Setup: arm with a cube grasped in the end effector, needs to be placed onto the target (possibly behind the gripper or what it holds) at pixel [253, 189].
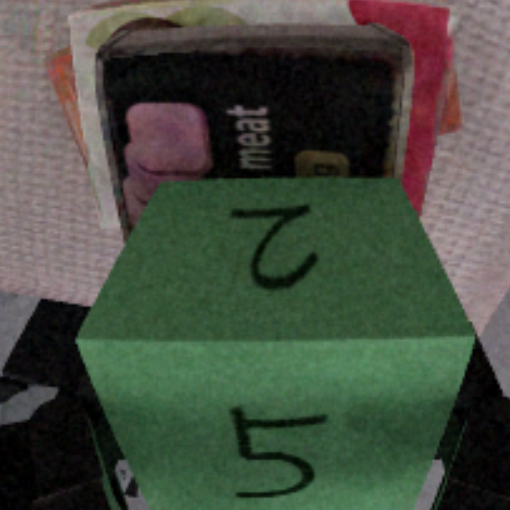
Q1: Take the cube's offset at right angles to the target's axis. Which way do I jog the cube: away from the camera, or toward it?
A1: toward

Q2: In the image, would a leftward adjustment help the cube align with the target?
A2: Yes

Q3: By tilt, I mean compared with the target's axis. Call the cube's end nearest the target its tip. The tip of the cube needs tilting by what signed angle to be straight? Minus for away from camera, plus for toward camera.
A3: +4°

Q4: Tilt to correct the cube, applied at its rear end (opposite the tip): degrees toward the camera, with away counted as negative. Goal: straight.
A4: -4°

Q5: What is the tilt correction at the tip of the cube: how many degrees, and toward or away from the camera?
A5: 4° toward the camera
